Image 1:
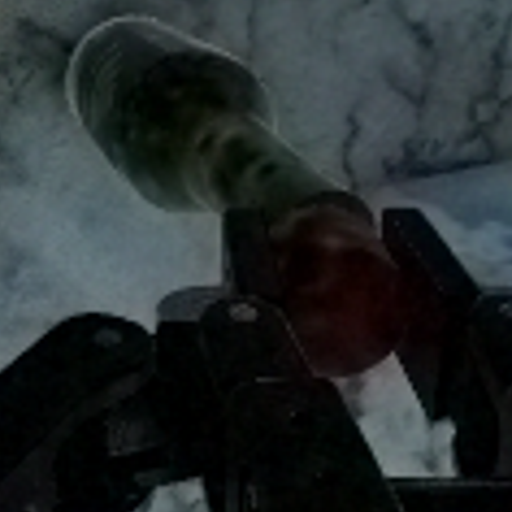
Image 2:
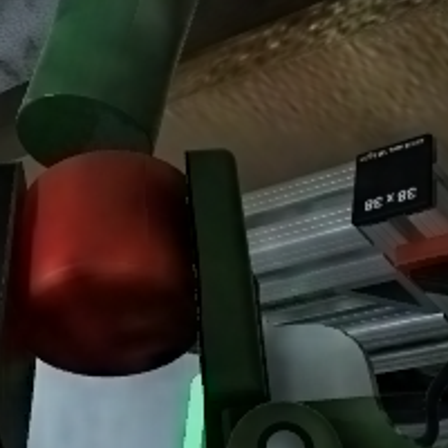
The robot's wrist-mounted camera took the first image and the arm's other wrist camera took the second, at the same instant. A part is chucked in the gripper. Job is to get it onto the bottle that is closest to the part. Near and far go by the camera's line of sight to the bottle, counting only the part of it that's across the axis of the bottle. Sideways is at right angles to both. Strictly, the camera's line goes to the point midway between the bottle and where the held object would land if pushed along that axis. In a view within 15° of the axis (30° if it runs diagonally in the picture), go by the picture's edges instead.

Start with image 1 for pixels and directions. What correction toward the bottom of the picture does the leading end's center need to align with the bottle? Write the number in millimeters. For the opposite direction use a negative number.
-5.0
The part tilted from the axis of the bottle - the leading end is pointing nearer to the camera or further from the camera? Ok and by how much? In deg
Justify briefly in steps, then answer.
Leading end at (318,267)
10 mm back along its center line: (328,293)
If it were straight, that would be at (341,288)
The difference has a component of 6.4 px nearer to the camera
At about 4.86 px/mm, that's 6.4 / 4.86 = 1.3 mm
Its rear end leans asin(1.3 / 10) = 7° that way, so its leading end points further from the camera
Answer: Further, 7°
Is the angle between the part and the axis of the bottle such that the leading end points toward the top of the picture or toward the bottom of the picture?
Up
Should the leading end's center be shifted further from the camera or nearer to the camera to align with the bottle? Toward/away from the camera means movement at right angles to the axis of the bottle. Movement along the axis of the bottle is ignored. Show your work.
Image 1: leading end at (318,267), bottle at (327,241)
Image 2: leading end at (112,209), bottle at (83,141)
Let g be the gap along the axis, d the offset away from image 1's camera, and s the offset downward in image 1
s ≈ 5.0 mm
In image 1 it looks 1.6 mm out along the axis: 0.54 g + 0.84 d - 0.02 s = 1.6
In image 2 it looks 7.7 mm out along the axis: 0.81 g - 0.25 d - 0.52 s = 7.7
Solving: g = 11.1 mm, d = -5.1 mm
Answer: Further
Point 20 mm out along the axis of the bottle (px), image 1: (375,280)
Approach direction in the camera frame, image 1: [-0.26, -0.27, 0.93]
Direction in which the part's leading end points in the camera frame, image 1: [-0.02, -0.34, 0.94]
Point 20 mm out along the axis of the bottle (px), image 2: (46,259)
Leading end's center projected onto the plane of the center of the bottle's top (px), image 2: (129,145)
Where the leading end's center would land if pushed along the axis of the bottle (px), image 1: (294,246)
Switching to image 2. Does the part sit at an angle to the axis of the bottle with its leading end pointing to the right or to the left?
Left
